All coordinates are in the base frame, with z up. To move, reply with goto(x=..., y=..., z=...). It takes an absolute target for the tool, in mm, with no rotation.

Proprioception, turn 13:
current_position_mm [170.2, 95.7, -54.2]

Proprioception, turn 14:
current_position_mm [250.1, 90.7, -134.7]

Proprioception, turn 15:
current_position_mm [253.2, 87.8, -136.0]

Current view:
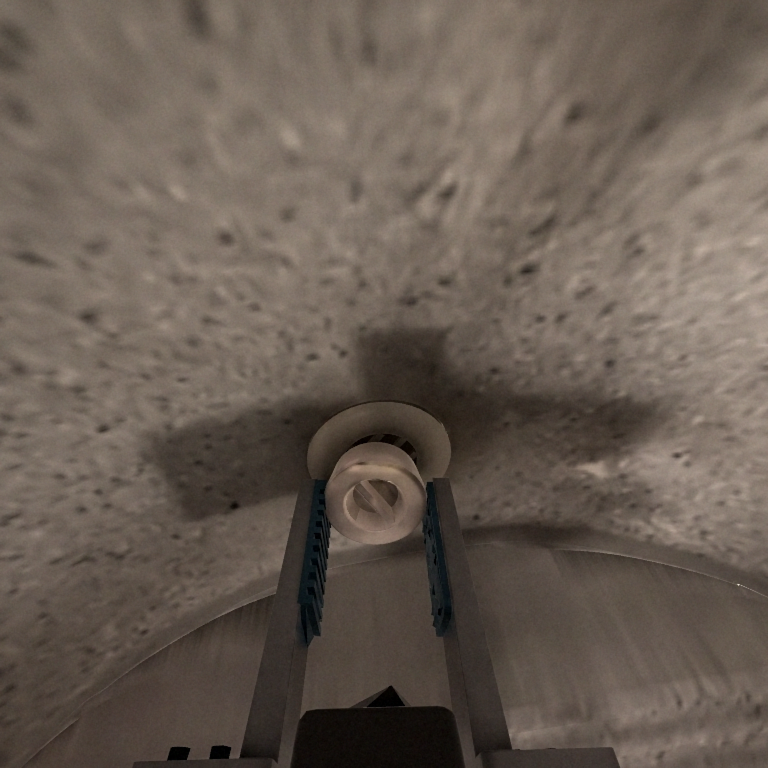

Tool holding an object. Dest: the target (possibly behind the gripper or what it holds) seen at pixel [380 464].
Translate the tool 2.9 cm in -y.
goto(x=253.2, y=58.8, z=-136.0)

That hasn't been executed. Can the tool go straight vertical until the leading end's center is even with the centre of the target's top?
goto(x=253.2, y=87.8, z=-143.1)

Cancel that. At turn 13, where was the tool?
[170.2, 95.7, -54.2]
